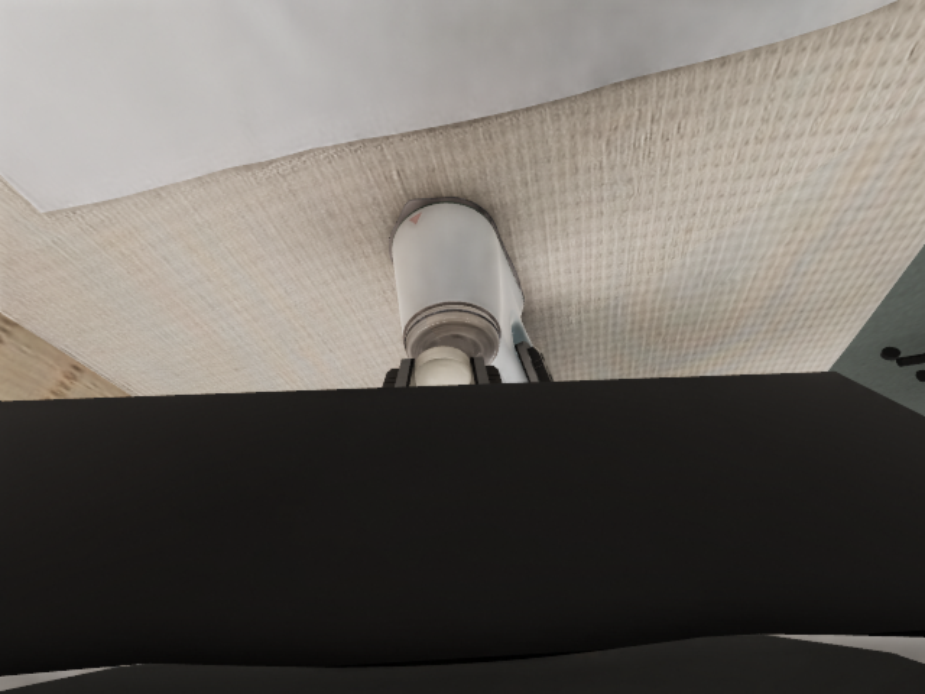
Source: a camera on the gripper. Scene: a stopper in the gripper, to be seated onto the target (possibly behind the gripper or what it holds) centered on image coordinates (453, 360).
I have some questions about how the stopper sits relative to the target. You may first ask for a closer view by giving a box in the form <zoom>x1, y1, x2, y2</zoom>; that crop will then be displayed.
<zoom>340, 300, 490, 450</zoom>
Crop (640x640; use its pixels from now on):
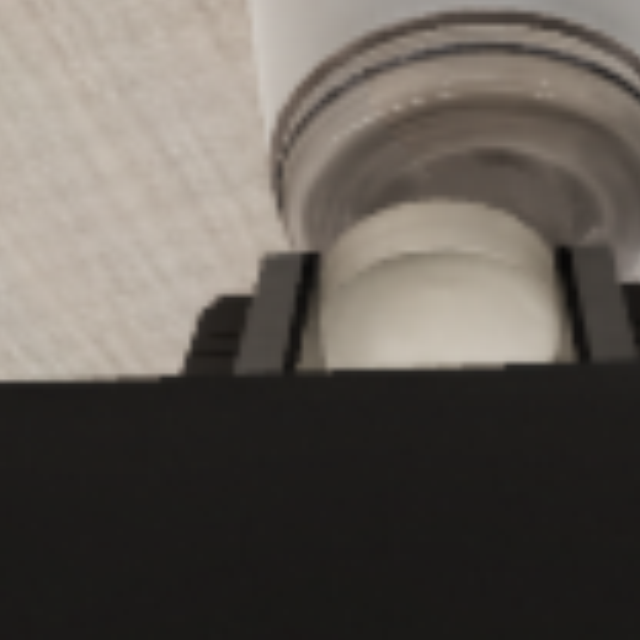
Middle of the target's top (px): (485, 262)
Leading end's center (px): (439, 288)
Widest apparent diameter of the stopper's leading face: 239 px
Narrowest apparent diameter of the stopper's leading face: 166 px
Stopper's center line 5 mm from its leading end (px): (440, 317)
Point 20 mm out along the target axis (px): (492, 389)
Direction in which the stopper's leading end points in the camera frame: [-0.05, -0.68, 0.73]
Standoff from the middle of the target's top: 4.2 mm
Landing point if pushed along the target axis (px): (438, 262)
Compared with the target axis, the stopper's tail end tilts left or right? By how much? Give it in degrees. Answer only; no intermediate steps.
0°
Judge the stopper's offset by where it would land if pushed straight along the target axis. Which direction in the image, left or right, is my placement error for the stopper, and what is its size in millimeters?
Left, 6.0 mm
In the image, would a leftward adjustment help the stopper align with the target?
No
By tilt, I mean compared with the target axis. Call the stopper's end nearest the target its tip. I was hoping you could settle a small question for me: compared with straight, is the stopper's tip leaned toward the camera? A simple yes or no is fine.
No
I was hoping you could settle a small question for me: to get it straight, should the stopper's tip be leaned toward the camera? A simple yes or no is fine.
Yes
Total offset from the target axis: 6.0 mm
